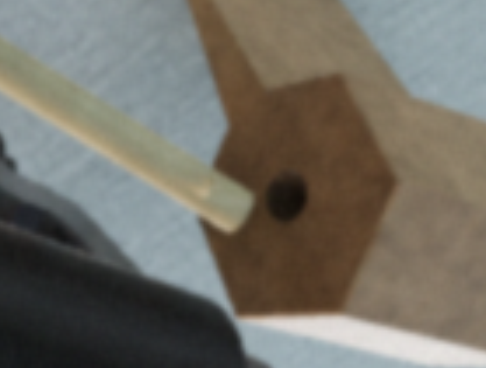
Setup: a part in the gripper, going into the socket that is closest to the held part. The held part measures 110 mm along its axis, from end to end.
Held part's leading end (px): x=239, y=212
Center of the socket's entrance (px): x=286, y=195
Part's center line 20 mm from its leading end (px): x=133, y=146
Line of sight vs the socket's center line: 46 deg
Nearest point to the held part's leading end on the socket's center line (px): x=248, y=184
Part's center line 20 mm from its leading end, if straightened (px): x=141, y=184
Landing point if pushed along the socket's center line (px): x=277, y=222

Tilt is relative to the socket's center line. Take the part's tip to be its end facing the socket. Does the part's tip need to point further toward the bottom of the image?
No

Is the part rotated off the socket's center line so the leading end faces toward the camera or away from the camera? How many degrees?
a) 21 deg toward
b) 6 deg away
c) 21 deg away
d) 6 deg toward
a

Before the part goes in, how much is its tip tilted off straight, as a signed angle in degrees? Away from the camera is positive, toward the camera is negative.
-21°

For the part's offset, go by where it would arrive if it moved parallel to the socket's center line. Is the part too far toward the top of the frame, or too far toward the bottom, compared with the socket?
Too far toward the bottom

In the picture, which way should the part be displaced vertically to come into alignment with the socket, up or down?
Up

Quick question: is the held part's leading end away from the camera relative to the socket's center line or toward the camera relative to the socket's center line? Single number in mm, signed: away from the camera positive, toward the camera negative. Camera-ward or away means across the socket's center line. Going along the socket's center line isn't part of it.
0.6
